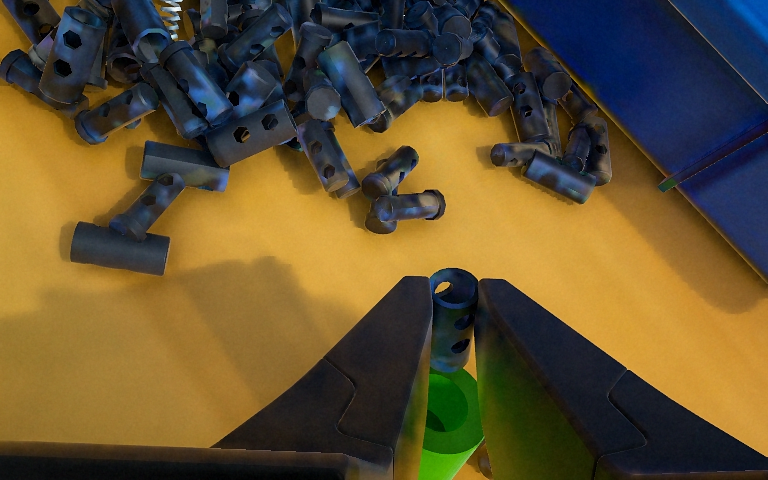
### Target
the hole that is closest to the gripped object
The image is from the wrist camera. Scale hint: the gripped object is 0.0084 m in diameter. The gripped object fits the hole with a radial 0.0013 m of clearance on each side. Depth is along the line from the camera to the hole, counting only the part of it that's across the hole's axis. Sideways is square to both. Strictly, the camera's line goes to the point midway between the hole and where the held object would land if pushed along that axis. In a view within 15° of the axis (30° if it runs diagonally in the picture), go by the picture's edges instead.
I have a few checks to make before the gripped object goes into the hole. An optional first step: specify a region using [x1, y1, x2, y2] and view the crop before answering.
[320, 240, 560, 480]
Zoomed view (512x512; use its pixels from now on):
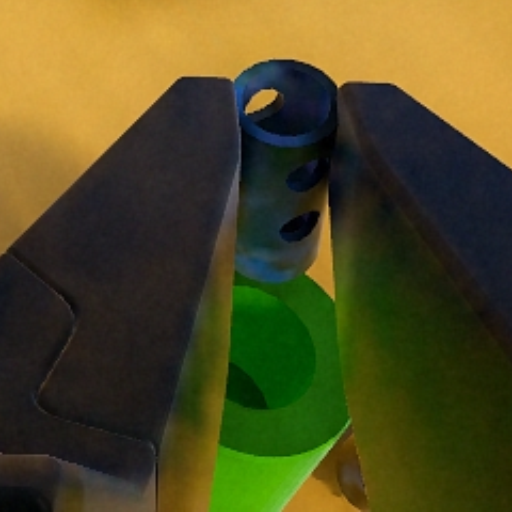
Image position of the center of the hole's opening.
(251, 345)
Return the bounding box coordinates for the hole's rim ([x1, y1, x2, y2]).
[185, 286, 316, 409]
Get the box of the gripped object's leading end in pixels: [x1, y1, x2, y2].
[217, 200, 319, 285]
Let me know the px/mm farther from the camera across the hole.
10.2
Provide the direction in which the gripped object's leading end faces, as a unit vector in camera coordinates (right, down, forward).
[-0.01, 0.70, 0.72]
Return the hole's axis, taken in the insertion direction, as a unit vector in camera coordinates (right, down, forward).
[-0.28, 0.67, 0.68]
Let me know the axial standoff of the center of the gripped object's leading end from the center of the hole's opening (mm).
2 mm
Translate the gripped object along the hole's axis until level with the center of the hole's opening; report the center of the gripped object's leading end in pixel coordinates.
(258, 258)
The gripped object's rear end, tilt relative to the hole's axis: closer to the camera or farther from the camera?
closer
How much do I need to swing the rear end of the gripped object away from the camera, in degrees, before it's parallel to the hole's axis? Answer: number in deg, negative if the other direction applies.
8
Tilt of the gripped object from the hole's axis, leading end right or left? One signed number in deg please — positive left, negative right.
-13
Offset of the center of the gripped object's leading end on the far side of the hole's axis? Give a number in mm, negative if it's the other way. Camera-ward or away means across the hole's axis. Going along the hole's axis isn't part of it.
8
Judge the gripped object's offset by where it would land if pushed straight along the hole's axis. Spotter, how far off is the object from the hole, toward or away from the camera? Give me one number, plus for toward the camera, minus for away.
-8 mm
